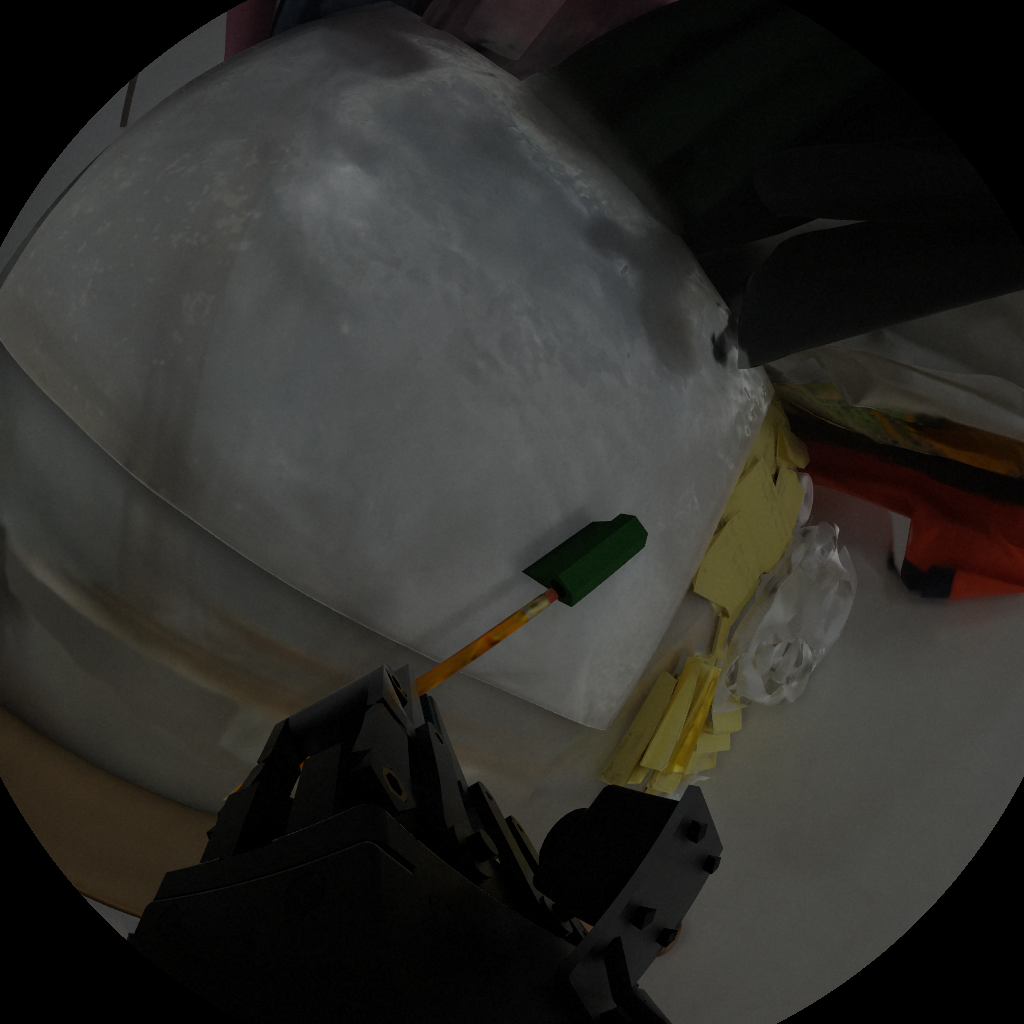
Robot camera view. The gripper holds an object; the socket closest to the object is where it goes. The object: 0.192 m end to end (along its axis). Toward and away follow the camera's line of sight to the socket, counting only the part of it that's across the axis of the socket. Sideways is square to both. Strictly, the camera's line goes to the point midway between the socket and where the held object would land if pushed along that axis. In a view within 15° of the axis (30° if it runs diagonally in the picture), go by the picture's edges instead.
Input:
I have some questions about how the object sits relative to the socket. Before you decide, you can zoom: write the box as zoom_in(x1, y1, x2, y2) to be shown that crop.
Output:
zoom_in(480, 570, 580, 670)
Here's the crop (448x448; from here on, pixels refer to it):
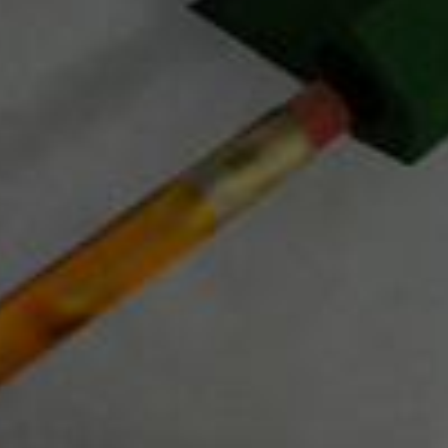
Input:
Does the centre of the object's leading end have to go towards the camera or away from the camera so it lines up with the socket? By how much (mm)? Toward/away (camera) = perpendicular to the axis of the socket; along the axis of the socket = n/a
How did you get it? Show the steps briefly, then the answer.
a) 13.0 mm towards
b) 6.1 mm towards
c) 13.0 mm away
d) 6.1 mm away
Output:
Leading end at (335, 101), socket at (350, 83)
Gap along the axis ≈ 0.2 mm
Pushed straight in, it lands at (336, 100)
Its miss has a component of 20.6 px away from the camera
Scale that way ≈ 3.37 px/mm
Offset = 20.6 / 3.37 = 6.1 mm
Answer: b
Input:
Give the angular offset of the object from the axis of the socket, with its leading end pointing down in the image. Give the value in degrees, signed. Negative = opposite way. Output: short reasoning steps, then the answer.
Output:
Leading end at (335, 101)
30 mm back along its center line: (111, 263)
If it were straight, that would be at (112, 265)
The difference has a component of 2.1 px up in the image
At about 9.81 px/mm, that's 2.1 / 9.81 = 0.2 mm
Its rear end leans asin(0.2 / 30) = 0° that way
Answer: 0
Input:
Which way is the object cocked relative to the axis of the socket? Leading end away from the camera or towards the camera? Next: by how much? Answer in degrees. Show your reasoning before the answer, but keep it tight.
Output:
If it were straight, the object would be seen about 70° from end-on
It's seen about 69° from end-on
Its rear end leans 70 - 69 = 1° towards the camera, so its leading end points away from the camera
Answer: 1° away
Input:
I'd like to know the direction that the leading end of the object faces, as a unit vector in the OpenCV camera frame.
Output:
[0.79, -0.48, 0.39]
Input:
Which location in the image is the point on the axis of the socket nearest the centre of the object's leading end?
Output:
(348, 84)
